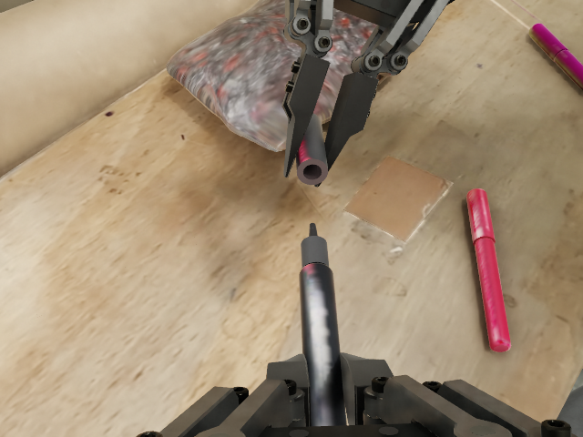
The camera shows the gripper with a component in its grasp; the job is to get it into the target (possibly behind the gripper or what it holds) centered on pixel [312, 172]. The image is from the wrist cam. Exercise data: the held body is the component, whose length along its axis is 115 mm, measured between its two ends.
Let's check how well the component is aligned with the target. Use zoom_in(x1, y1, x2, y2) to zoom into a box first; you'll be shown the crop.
zoom_in(240, 150, 420, 330)
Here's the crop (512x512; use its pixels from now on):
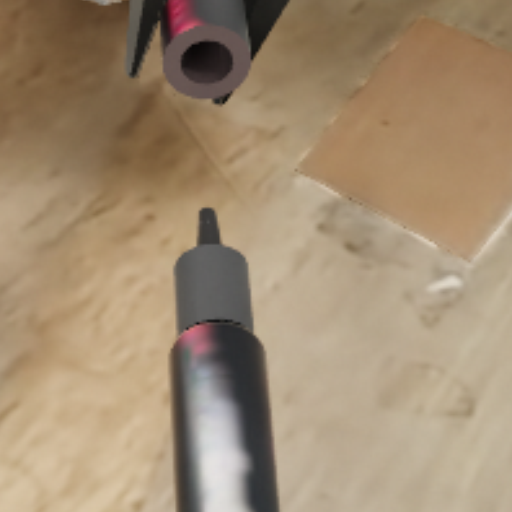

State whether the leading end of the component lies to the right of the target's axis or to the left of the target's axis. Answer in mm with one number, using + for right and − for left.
-2.4

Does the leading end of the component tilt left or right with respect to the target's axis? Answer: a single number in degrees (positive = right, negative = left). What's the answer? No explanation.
1

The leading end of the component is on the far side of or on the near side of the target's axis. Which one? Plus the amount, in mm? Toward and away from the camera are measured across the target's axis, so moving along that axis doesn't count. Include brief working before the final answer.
Leading end at [206, 212], target at [206, 62]
Gap along the axis ≈ 31.8 mm
Pushed straight in, it lands at [196, 97]
Its miss has a component of 33.7 px to the far side
Scale that way ≈ 4.78 px/mm
Offset = 33.7 / 4.78 = 7.1 mm
=> far side, 7.1 mm

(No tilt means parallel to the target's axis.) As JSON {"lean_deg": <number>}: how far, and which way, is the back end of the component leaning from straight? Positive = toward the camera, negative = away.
{"lean_deg": -7}

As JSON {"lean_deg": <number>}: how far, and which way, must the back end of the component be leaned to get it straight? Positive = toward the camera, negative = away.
{"lean_deg": 7}
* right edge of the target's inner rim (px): [233, 59]
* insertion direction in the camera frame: [-0.03, -0.62, 0.78]
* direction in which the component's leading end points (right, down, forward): [-0.02, -0.71, 0.71]
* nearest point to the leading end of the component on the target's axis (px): [218, 176]
